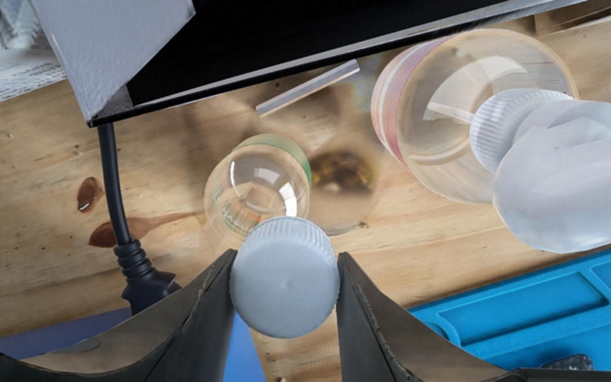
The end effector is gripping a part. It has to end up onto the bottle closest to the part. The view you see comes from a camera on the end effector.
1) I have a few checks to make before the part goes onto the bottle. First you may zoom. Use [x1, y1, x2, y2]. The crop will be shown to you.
[140, 90, 420, 370]
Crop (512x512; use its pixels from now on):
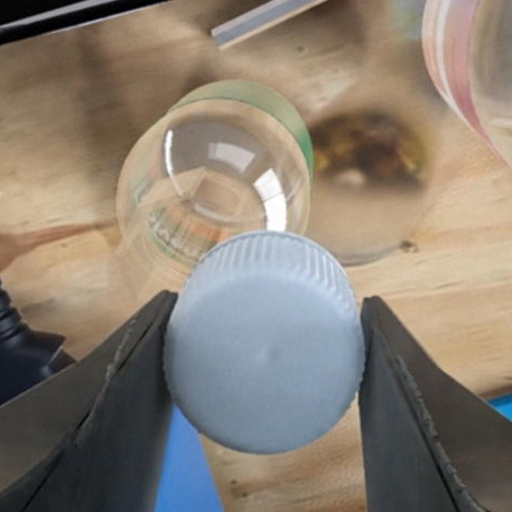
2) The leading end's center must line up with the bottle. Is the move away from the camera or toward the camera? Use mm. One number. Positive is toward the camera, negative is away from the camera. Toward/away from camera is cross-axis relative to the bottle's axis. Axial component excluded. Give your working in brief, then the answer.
Leading end at [268, 315], bottle at [185, 260]
Gap along the axis ≈ 6.8 mm
Pushed straight on, it lands at [270, 301]
Its miss has a component of 17.0 px away from the camera
Scale that way ≈ 5.06 px/mm
Offset = 17.0 / 5.06 = 3.4 mm
So: 3.4
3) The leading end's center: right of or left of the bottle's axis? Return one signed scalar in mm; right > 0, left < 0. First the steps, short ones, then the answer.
Leading end at [268, 315], bottle at [185, 260]
Gap along the axis ≈ 6.8 mm
Pushed straight on, it lands at [270, 301]
Its miss has a component of 92.7 px right
Scale that way ≈ 5.4 px/mm
Offset = 92.7 / 5.4 = 17.2 mm
So: 17.2
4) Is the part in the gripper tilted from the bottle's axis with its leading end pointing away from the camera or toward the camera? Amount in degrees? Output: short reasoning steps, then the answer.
Leading end at [268, 315]
20 mm back along its center line: [264, 356]
If it were straight, that would be at [261, 366]
The difference has a component of 10.4 px toward the camera
At about 5.91 px/mm, that's 10.4 / 5.91 = 1.8 mm
Its tail end leans asin(1.8 / 20) = 5° that way, so its leading end points away from the camera
So: away, 5 degrees
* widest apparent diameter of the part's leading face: 178 px
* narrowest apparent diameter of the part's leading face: 170 px
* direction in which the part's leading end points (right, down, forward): [-0.01, -0.16, 0.99]
